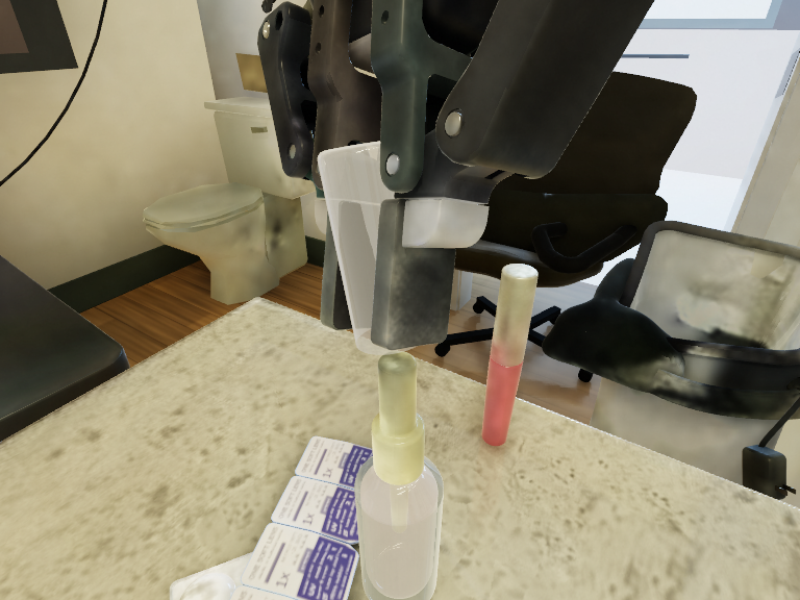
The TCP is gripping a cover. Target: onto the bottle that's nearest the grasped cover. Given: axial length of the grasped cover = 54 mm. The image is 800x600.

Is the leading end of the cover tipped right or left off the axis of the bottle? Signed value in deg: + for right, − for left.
8
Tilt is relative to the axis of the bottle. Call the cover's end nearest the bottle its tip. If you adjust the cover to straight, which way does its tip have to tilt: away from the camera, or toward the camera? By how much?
Away from the camera, 10 degrees
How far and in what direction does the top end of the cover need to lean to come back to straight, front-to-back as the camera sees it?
10° toward the camera
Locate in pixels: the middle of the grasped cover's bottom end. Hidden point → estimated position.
x=391, y=337
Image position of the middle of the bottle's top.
x=397, y=361
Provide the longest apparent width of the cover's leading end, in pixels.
72 px
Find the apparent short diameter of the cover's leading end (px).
31 px
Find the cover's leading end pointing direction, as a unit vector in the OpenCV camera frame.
[0.15, 0.92, 0.35]
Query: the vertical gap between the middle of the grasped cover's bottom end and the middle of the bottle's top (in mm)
9.5 mm
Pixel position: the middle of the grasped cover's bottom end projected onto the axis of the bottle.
x=397, y=335
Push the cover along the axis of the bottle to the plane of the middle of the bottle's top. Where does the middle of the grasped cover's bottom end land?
x=392, y=363
